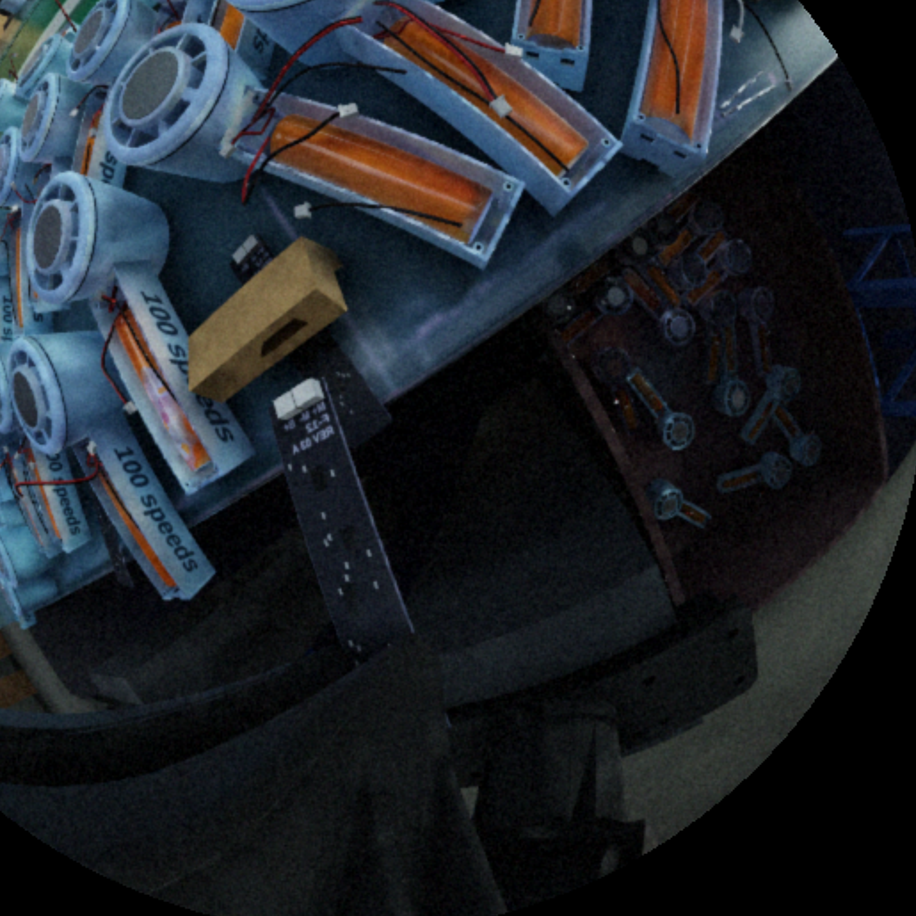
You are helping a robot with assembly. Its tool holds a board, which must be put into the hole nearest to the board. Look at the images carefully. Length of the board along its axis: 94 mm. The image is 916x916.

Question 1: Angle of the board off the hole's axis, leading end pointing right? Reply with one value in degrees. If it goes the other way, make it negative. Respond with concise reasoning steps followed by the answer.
Leading end at (289, 391)
50 mm back along its center line: (349, 581)
If it were straight, that would be at (336, 585)
The difference has a component of 14.0 px right
At about 4.55 px/mm, that's 14.0 / 4.55 = 3.1 mm
Its back end leans asin(3.1 / 50) = 4° that way, so its leading end points left
Answer: -4
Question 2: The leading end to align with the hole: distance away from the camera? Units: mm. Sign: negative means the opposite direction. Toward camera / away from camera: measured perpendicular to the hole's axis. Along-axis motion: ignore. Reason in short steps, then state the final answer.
Leading end at (289, 391), hole at (279, 337)
Gap along the axis ≈ 23.9 mm
Pushed straight in, it lands at (276, 325)
Its miss has a component of 13.1 px towards the camera
Scale that way ≈ 2.18 px/mm
Offset = 13.1 / 2.18 = 6.0 mm
Answer: 6.0
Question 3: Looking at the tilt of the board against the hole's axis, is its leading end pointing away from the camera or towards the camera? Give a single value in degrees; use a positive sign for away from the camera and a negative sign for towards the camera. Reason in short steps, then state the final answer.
If it were straight, the board would be seen about 57° from end-on
It's seen about 66° from end-on
Its back end leans 66 - 57 = 9° away from the camera, so its leading end points towards the camera
Answer: -9
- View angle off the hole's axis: 49°
